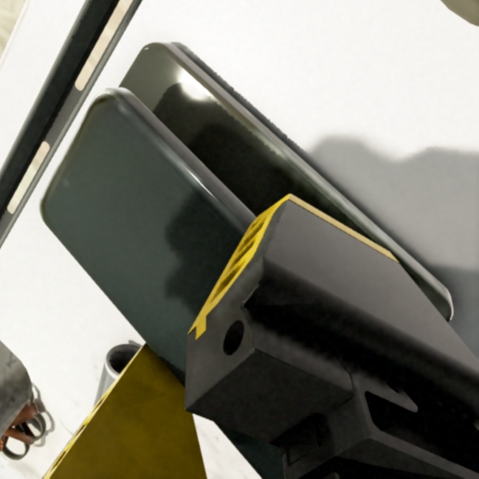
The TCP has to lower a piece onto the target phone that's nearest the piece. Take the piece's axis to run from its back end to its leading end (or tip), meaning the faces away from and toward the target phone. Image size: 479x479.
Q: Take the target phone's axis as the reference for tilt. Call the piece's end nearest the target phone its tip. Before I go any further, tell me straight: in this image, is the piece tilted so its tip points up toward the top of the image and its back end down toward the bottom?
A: No

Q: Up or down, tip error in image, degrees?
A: Down 2°

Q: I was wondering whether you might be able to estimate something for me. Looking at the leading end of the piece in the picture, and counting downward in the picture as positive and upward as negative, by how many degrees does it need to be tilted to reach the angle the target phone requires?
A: -2°

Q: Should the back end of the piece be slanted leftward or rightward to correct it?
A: It should be slanted rightward.

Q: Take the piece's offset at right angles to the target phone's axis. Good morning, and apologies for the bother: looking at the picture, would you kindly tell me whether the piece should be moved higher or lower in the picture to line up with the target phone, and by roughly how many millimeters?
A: Higher, by 9.3 mm

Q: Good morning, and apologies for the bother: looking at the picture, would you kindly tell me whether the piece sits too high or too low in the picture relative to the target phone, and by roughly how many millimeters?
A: Too low, by 9.3 mm

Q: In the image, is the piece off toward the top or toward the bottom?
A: Bottom
